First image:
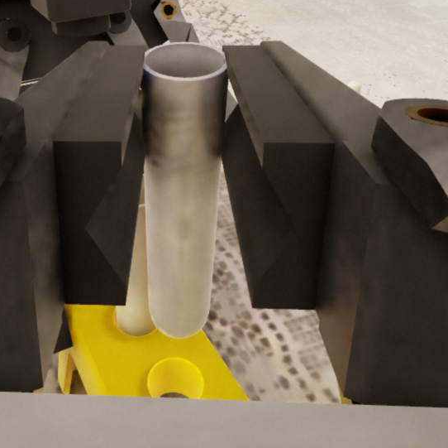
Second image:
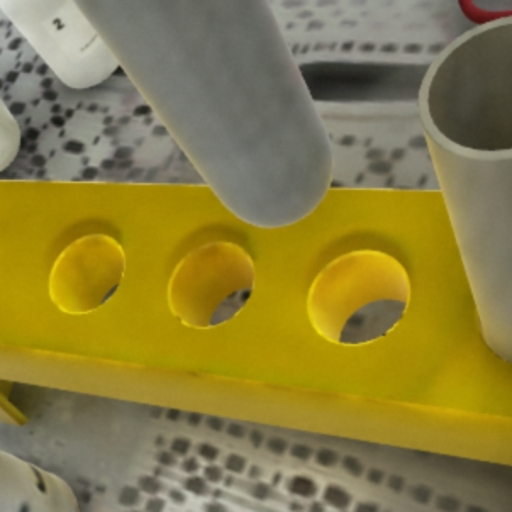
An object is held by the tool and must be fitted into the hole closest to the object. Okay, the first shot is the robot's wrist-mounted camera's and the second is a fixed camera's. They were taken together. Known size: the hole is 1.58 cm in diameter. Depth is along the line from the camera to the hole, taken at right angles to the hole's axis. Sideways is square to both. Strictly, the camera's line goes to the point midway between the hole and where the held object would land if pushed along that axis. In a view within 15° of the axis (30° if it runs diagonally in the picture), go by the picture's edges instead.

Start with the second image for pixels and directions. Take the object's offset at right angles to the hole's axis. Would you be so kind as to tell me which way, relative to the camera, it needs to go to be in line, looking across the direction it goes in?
Toward the camera
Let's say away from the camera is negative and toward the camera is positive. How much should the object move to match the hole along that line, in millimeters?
+2 mm
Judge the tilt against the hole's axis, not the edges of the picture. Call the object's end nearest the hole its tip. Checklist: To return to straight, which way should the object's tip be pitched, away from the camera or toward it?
The tip should be pitched 2° away from the camera.
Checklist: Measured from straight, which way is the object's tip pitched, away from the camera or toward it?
The tip is pitched 2° toward the camera.
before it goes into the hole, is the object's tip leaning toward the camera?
yes
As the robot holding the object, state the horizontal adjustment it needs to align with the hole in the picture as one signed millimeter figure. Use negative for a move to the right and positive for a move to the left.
-1 mm
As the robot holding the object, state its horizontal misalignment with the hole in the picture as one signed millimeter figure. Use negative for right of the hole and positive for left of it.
+1 mm
